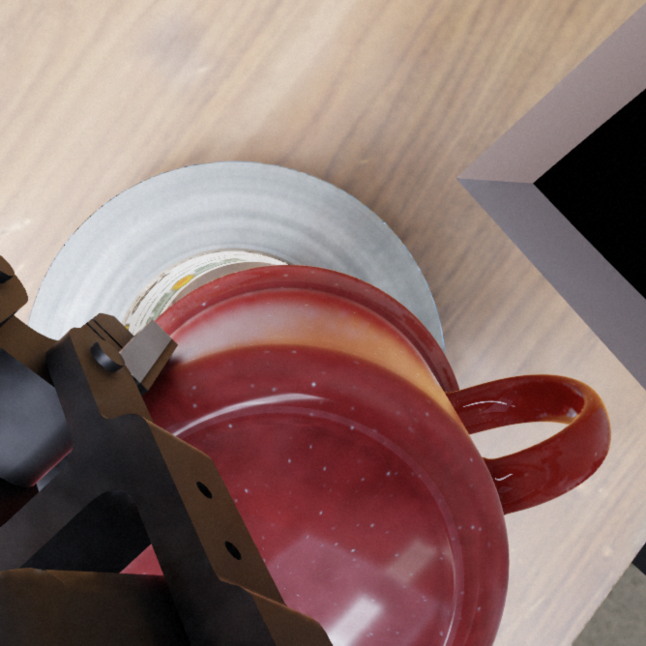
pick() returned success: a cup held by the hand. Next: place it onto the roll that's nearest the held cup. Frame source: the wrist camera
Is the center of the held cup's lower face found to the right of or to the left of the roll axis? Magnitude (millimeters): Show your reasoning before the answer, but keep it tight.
Leading end at (288, 442), roll at (230, 369)
Gap along the axis ≈ 65.8 mm
Pushed straight on, it lands at (306, 416)
Its miss has a component of 75.7 px right
Scale that way ≈ 3.03 px/mm
Offset = 75.7 / 3.03 = 25.0 mm
Answer: 25.0 mm right
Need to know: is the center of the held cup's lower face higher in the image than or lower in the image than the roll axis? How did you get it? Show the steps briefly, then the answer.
Leading end at (288, 442), roll at (230, 369)
Gap along the axis ≈ 65.8 mm
Pushed straight on, it lands at (306, 416)
Its miss has a component of 47.0 px toward the bottom of the picture
Scale that way ≈ 3.05 px/mm
Offset = 47.0 / 3.05 = 15.4 mm
Answer: Lower
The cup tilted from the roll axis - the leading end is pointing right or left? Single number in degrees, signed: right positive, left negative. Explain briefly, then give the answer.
Leading end at (288, 442)
50 mm back along its center line: (283, 519)
If it were straight, that would be at (266, 474)
The difference has a component of 17.3 px right
At about 5.03 px/mm, that's 17.3 / 5.03 = 3.4 mm
Its back end leans asin(3.4 / 50) = 4° that way, so its leading end points left
Answer: -4
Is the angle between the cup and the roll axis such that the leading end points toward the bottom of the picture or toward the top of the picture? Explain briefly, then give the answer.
Leading end at (288, 442)
50 mm back along its center line: (283, 519)
If it were straight, that would be at (266, 474)
The difference has a component of 45.4 px toward the bottom of the picture
At about 5.09 px/mm, that's 45.4 / 5.09 = 8.9 mm
Its back end leans asin(8.9 / 50) = 10° that way, so its leading end points toward the top of the picture
Answer: Up
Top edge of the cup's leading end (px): (289, 264)
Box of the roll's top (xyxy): [21, 161, 437, 579]
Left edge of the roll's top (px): (19, 369)
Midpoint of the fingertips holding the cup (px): (285, 518)
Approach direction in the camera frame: [0.00, 0.06, 1.00]
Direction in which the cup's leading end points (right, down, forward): [-0.07, -0.12, 0.99]
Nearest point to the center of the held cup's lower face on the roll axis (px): (191, 381)
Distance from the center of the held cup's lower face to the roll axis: 29.3 mm
